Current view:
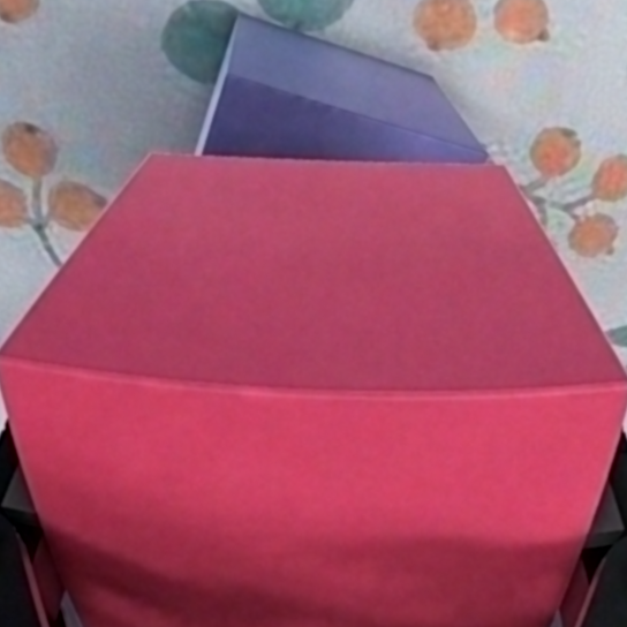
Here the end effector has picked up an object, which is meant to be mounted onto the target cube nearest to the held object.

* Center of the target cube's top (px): [317, 235]
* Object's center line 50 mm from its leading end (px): [313, 485]
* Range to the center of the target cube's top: 18.8 cm
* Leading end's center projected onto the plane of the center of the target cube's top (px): [312, 222]
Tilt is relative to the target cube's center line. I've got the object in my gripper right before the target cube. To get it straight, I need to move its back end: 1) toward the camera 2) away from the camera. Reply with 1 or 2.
2
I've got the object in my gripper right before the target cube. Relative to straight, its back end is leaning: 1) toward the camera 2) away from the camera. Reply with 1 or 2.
1
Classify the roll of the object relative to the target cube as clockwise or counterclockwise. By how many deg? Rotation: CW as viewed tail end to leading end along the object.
Counterclockwise, 18°
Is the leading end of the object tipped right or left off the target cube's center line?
Right
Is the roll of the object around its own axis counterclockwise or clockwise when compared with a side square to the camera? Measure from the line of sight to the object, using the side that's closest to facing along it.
Counterclockwise
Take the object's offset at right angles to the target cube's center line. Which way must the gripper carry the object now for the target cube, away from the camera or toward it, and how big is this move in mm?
Away from the camera, 4.1 mm.
